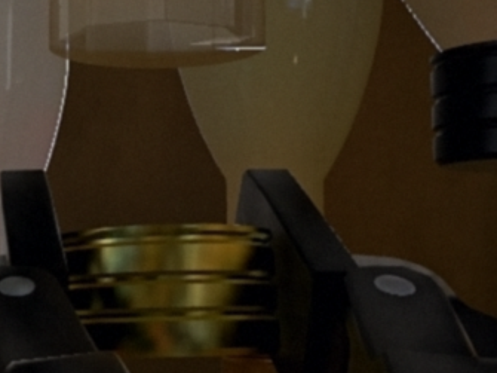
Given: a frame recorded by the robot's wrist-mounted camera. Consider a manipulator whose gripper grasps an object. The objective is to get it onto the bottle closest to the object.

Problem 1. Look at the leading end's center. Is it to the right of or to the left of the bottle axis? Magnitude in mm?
0 mm
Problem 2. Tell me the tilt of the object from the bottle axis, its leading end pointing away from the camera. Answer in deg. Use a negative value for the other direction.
4
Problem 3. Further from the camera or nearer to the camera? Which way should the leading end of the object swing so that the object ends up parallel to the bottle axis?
Nearer
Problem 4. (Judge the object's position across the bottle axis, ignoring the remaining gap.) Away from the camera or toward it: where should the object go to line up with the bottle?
Toward it
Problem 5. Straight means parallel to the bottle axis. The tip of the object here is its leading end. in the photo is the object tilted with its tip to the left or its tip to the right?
left
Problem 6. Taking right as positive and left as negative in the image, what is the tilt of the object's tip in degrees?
-4°
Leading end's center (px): (155, 236)
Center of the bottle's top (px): (155, 48)
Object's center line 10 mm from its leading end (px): (159, 302)
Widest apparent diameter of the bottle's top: 217 px
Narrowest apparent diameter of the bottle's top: 44 px
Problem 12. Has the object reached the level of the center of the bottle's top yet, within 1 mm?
No
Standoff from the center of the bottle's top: 28 mm
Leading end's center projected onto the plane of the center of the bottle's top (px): (156, 54)
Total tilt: 5 degrees
